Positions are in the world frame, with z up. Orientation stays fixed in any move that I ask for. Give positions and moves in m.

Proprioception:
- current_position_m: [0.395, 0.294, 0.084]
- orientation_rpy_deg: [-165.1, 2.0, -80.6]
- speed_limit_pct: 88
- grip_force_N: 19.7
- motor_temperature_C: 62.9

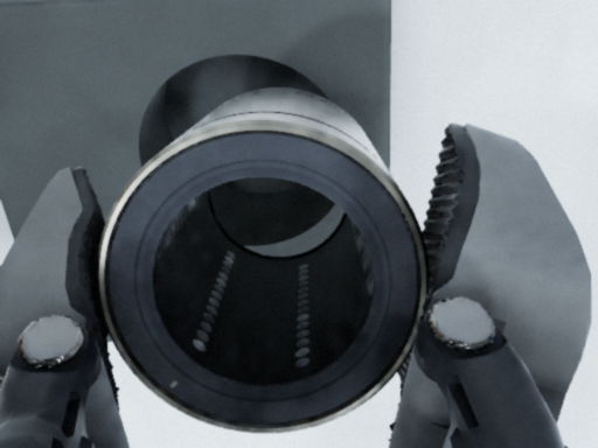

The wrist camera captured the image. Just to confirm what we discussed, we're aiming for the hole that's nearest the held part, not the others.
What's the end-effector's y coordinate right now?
0.294 m
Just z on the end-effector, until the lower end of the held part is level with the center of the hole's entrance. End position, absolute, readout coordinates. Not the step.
[0.395, 0.294, 0.071]
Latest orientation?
[-165.1, 2.0, -80.6]
